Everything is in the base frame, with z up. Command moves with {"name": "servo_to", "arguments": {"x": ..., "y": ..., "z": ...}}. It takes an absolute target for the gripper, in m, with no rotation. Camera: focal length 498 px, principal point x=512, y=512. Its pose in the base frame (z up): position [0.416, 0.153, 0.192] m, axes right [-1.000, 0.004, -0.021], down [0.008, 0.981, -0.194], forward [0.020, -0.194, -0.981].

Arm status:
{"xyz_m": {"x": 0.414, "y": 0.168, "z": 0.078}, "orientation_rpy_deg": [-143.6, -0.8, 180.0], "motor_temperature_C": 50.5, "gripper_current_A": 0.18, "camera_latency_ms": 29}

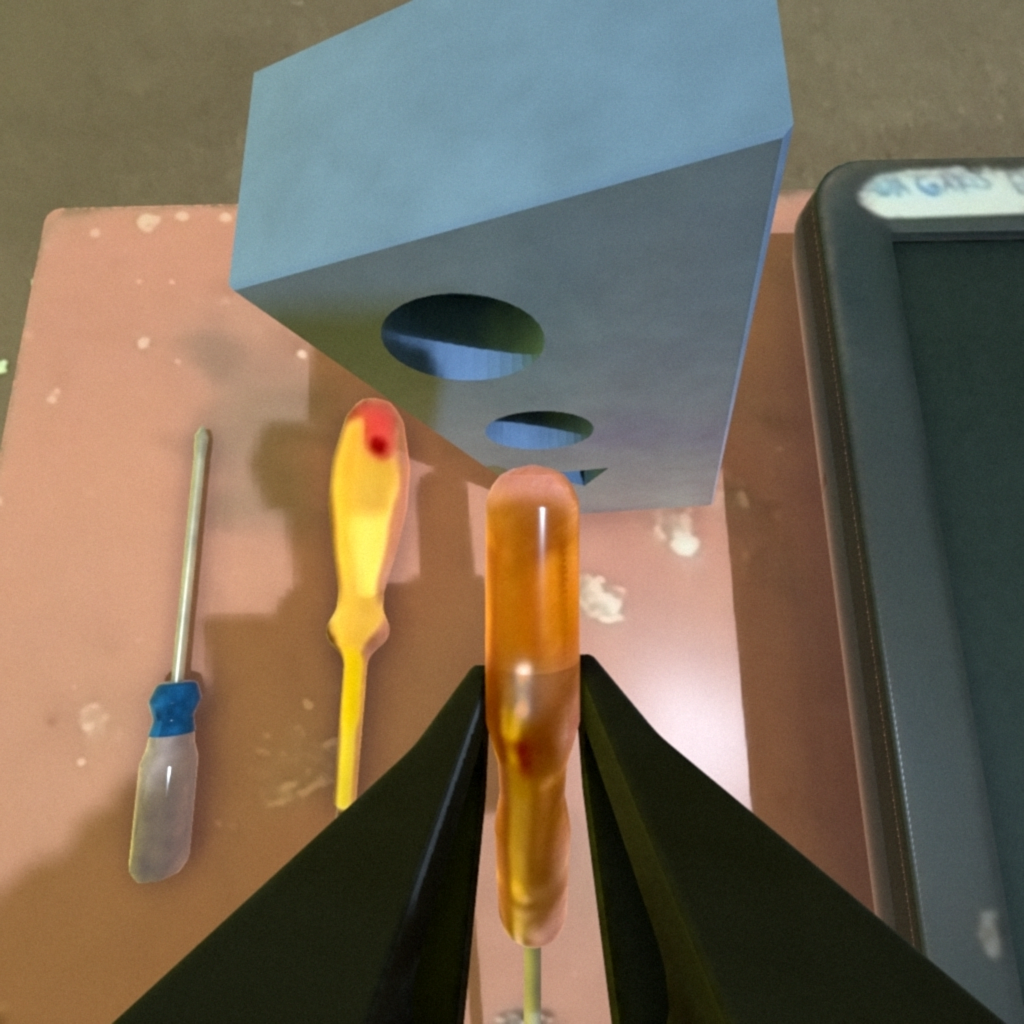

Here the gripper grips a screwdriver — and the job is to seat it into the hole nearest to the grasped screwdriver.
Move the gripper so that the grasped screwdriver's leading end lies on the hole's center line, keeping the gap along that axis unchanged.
{"name": "servo_to", "arguments": {"x": 0.412, "y": 0.168, "z": 0.076}}
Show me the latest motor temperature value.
50.5 C
